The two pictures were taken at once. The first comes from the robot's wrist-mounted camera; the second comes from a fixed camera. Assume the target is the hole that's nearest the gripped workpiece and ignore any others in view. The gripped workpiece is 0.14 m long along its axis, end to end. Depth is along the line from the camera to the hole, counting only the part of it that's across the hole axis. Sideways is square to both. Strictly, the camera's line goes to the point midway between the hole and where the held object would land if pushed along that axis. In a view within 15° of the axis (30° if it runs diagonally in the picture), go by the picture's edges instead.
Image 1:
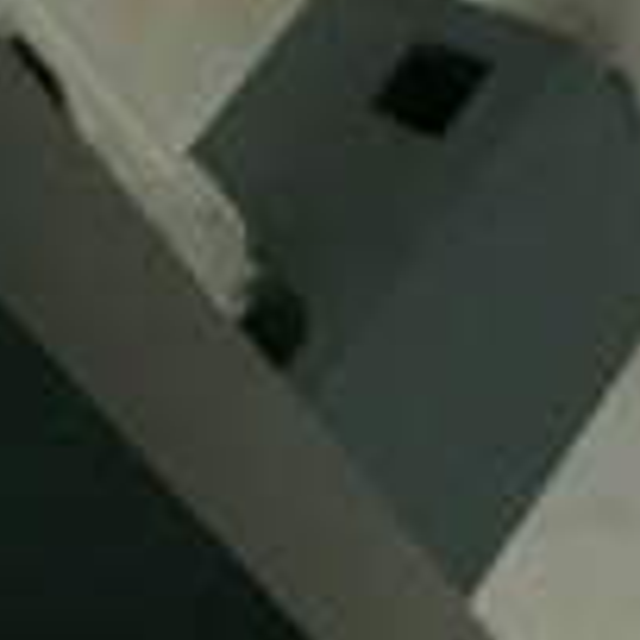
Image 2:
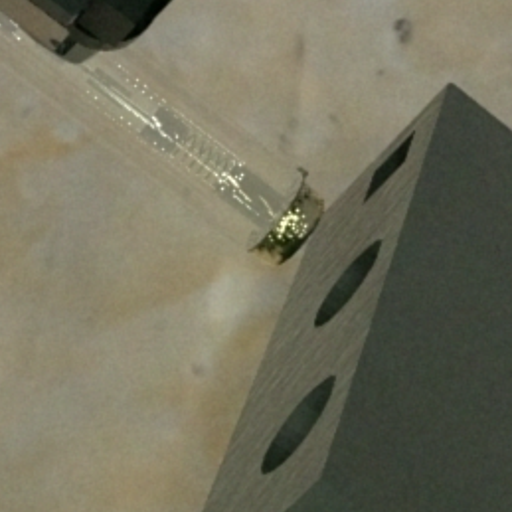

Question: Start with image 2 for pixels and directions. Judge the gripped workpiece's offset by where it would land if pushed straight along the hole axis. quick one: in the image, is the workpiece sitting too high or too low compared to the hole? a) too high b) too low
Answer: a
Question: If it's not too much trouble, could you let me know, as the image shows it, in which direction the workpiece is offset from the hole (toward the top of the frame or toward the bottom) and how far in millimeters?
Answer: Toward the top of the frame, 1.4 mm
